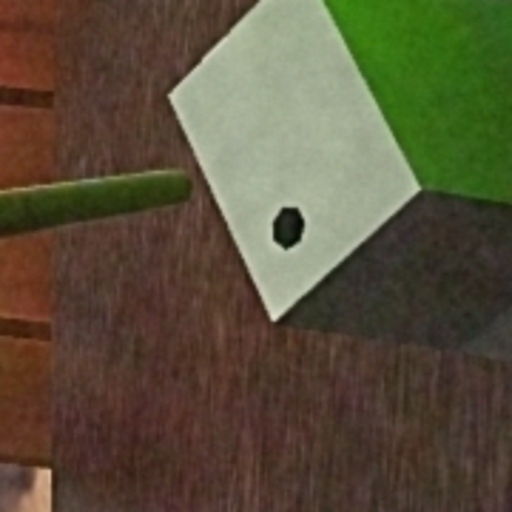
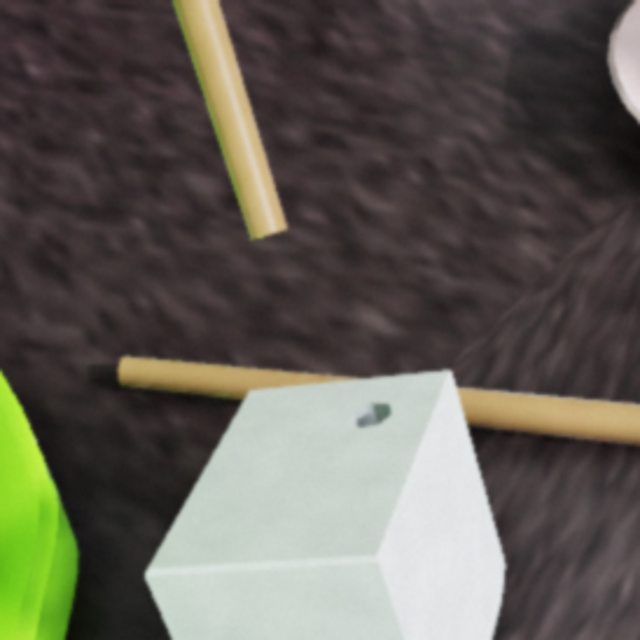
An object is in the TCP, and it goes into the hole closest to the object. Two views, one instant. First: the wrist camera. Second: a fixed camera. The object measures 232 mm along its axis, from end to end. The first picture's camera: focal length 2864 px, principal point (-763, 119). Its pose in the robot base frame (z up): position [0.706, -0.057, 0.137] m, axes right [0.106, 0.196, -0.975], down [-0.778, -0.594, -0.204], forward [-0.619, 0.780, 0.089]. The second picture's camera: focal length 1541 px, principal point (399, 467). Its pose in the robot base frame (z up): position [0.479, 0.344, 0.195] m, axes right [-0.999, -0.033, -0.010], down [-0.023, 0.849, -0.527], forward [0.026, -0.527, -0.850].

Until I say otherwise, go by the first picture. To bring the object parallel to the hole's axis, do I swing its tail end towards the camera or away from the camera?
away
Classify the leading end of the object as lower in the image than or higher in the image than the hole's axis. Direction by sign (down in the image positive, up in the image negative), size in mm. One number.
-2.6
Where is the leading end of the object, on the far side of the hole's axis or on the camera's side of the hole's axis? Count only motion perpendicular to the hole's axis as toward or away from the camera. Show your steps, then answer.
The first picture: leading end at (175, 187), hole at (288, 227)
The second picture: leading end at (270, 234), hole at (370, 414)
Let g be the gap along the axis, d the offset away from the first picture's camera, and s the offset downward in the first picture
s ≈ -2.6 mm
In the first picture it looks 13.2 mm out along the axis: 0.72 g + 0.69 d = 13.2
In the second picture it looks 23.5 mm out along the axis: 0.87 g - 0.46 d + 0.19 s = 23.5
Solving: g = 24.3 mm, d = -6.2 mm
=> camera's side
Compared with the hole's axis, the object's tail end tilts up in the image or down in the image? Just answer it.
down
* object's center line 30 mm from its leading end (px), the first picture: (46, 207)
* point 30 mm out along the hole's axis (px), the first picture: (98, 196)
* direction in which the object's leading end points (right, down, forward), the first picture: [0.71, -0.06, 0.70]
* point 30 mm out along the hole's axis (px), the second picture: (299, 191)
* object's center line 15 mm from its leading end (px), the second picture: (230, 107)
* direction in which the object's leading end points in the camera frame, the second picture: [0.29, 0.95, 0.14]
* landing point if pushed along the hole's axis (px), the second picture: (328, 407)
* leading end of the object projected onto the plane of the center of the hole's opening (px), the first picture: (329, 213)
